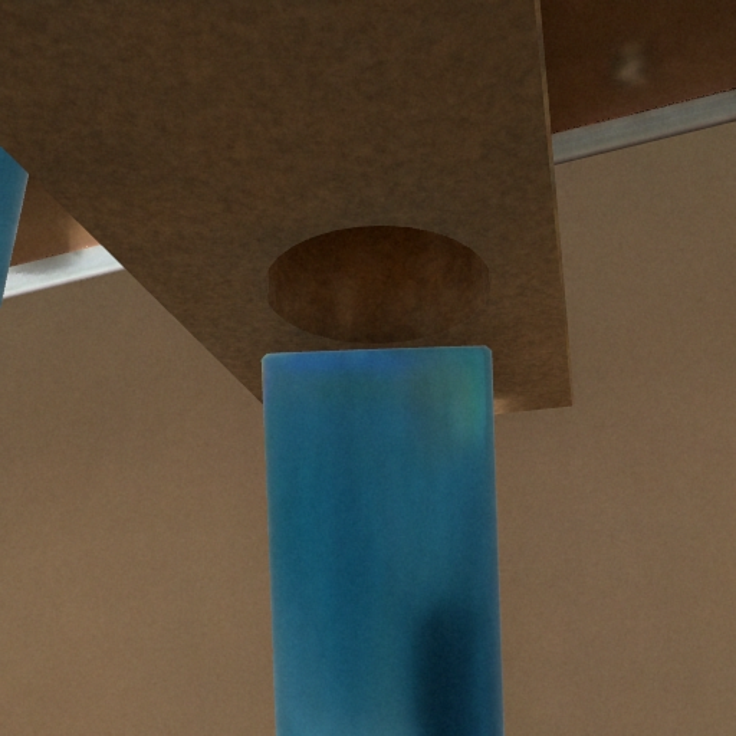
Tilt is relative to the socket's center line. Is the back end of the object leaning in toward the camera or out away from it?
away
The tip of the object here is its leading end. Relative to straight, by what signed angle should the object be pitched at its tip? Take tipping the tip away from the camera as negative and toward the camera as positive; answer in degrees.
-26°
